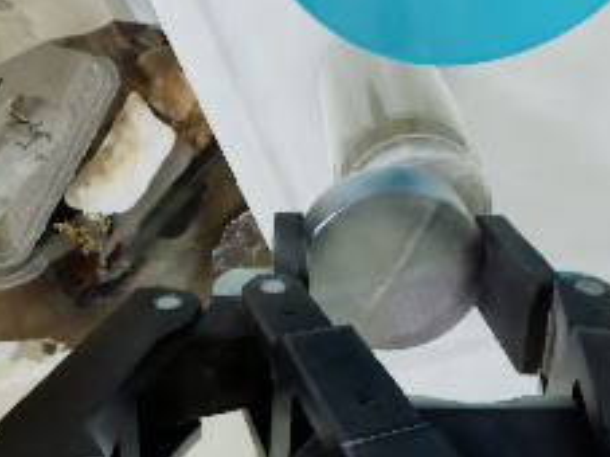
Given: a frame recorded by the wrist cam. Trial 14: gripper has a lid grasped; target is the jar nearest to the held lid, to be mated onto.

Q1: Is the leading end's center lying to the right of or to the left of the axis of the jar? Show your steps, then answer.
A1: Leading end at (384, 245), jar at (419, 217)
Gap along the axis ≈ 7.8 mm
Pushed straight on, it lands at (380, 227)
Its miss has a component of 40.5 px to the left
Scale that way ≈ 3.85 px/mm
Offset = 40.5 / 3.85 = 10.5 mm
So: left
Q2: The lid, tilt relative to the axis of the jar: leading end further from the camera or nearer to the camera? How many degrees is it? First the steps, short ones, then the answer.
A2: If it were straight, the lid would be seen about 39° from end-on
It's seen about 31° from end-on
Its back end leans 39 - 31 = 8° nearer to the camera, so its leading end points further from the camera
So: further, 8°
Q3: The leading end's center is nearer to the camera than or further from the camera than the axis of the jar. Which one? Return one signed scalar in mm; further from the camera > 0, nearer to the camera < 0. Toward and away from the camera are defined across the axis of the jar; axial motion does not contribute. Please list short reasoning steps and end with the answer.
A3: Leading end at (384, 245), jar at (419, 217)
Gap along the axis ≈ 7.8 mm
Pushed straight on, it lands at (380, 227)
Its miss has a component of 0.1 px further from the camera
Scale that way ≈ 3.05 px/mm
Offset = 0.1 / 3.05 = 0.0 mm
So: 0.0
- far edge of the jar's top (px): (432, 272)
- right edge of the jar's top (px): (493, 199)
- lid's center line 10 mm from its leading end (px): (390, 266)
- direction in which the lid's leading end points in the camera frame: [-0.02, -0.38, 0.92]
